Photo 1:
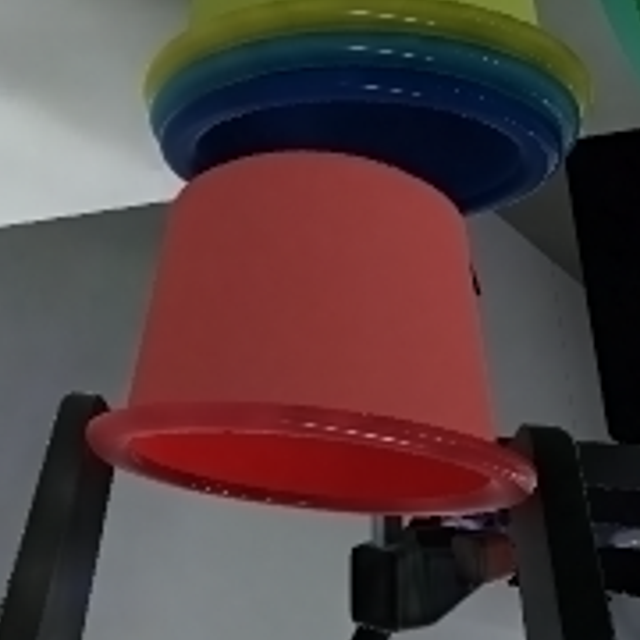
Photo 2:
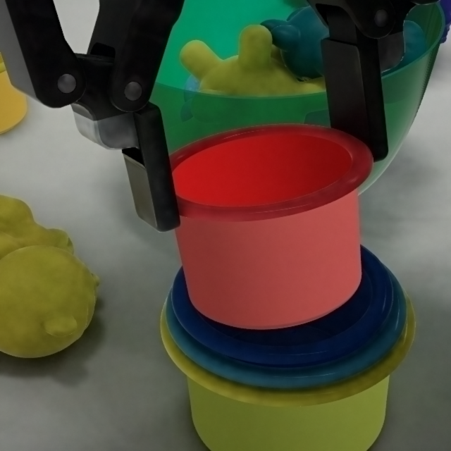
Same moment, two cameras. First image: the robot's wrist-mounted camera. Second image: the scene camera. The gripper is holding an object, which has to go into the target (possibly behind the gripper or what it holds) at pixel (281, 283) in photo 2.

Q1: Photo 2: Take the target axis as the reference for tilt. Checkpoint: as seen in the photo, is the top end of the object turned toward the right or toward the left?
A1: left
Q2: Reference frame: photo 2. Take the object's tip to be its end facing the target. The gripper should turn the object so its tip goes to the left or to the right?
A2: So the tip goes to the left.
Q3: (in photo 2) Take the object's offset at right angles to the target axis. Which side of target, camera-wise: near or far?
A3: Near.
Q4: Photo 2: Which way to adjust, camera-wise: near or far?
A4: Far.
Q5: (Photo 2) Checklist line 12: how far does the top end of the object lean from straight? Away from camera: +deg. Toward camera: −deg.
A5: 8°
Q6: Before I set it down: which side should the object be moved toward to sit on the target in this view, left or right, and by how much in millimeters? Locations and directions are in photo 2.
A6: Right, 2.1 millimeters
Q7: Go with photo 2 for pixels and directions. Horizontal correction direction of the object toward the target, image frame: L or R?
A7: R
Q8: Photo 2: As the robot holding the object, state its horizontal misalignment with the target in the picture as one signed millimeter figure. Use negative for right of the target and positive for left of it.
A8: +2.1 mm
